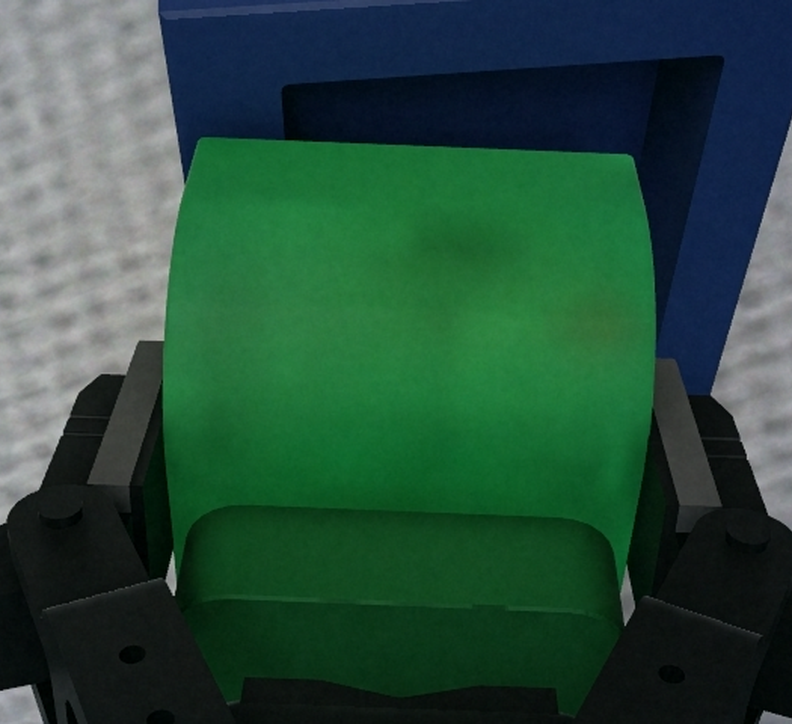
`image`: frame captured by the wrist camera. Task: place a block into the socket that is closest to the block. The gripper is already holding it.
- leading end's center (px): (407, 322)
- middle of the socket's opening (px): (492, 231)
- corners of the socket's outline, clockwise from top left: (280, 84), (726, 54), (657, 345), (302, 375)
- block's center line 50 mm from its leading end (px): (401, 557)
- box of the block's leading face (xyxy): [196, 136, 635, 477]
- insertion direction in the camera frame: [-0.11, -0.76, 0.64]
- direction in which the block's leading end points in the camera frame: [0.02, -0.61, 0.79]

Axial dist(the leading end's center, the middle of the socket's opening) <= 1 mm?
no
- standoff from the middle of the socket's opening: 14 mm
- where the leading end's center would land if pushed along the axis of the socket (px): (397, 260)
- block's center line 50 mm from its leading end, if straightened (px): (452, 604)

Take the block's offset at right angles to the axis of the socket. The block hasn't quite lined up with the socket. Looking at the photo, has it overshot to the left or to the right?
It has overshot to the left.

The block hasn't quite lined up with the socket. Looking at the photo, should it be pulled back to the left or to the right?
It should be pulled back to the right.

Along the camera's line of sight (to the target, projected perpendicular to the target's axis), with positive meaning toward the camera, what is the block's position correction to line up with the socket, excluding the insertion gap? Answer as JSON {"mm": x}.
{"mm": 2}

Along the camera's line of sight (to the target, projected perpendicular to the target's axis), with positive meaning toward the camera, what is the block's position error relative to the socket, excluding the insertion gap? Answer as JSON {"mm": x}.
{"mm": -2}

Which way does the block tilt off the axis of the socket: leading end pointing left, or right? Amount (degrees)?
right, 6°

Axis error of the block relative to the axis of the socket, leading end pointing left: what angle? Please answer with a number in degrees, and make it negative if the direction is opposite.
-6

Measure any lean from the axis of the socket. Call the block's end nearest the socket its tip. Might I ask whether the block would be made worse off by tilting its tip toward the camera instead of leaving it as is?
No

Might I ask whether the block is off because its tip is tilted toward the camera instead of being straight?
No

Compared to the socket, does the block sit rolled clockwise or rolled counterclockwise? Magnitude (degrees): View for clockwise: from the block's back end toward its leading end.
clockwise, 2°

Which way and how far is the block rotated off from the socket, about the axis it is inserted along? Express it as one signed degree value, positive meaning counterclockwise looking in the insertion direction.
-2°
